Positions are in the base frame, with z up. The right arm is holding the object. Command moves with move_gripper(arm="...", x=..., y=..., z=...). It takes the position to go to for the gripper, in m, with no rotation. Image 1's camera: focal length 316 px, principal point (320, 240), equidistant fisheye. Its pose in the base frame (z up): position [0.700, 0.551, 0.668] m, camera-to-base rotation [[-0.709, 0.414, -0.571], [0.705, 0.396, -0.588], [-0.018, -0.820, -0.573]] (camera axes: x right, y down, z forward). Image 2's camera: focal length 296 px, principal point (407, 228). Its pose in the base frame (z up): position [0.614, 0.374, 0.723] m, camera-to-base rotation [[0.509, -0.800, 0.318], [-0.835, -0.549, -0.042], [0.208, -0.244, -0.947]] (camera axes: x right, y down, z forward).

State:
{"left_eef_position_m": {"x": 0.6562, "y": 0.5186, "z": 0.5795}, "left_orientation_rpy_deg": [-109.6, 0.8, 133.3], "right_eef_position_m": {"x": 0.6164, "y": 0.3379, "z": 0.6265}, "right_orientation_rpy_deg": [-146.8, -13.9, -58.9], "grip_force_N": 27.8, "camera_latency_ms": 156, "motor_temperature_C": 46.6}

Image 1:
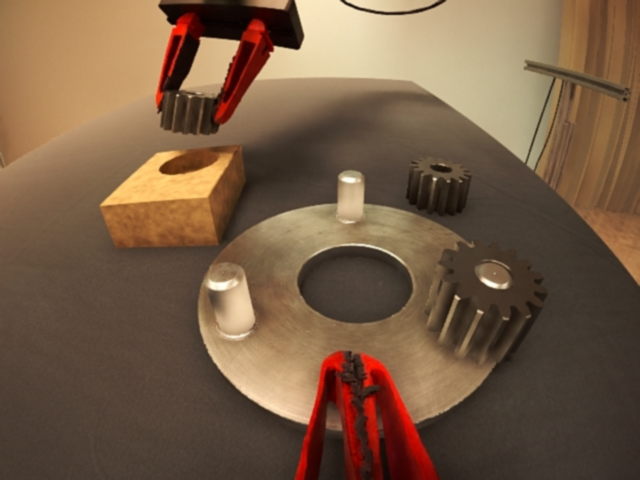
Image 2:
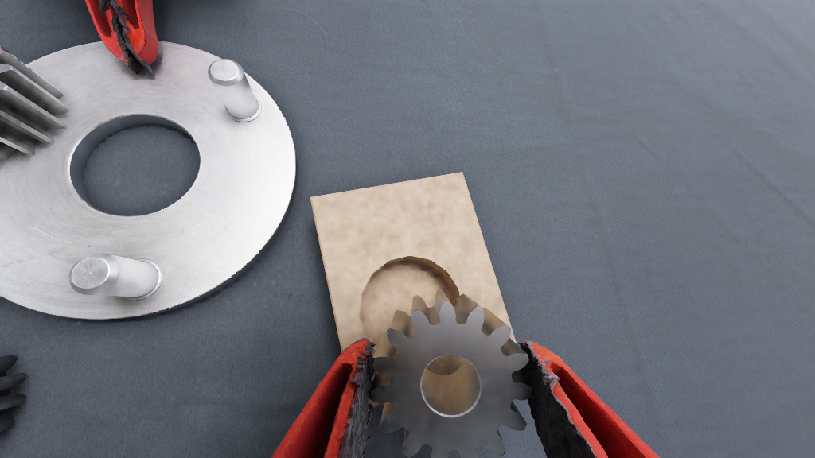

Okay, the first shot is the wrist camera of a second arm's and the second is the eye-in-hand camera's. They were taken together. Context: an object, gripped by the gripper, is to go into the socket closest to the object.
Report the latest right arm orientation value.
[-146.8, -13.9, -58.9]
